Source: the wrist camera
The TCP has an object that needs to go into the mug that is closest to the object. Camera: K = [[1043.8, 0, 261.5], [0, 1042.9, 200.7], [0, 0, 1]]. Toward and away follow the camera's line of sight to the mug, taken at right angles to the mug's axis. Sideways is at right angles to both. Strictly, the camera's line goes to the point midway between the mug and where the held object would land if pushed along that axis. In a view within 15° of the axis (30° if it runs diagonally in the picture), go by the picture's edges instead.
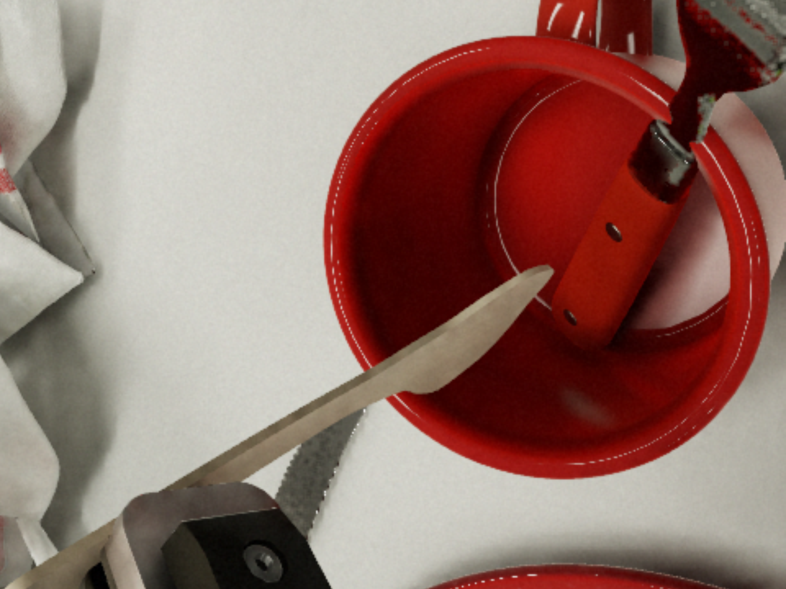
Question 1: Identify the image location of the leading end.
(525, 302)

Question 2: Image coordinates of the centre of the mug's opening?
(517, 266)

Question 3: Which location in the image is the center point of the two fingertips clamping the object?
(170, 533)

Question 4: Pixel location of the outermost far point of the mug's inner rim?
(369, 354)

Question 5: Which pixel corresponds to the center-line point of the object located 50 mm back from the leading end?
(393, 379)

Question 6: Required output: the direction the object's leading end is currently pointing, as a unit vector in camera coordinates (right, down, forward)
[0.62, -0.18, 0.76]

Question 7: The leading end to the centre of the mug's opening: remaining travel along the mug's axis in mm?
3.2 mm

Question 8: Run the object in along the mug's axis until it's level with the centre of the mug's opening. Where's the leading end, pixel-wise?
(530, 299)

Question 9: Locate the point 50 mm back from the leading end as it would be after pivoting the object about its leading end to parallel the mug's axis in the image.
(416, 370)

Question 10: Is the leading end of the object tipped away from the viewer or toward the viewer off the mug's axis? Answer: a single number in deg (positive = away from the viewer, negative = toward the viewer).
-6

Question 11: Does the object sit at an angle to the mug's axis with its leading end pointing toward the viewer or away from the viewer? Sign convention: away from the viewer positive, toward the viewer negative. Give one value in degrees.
-6

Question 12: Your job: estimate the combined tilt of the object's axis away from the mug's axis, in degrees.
6 degrees
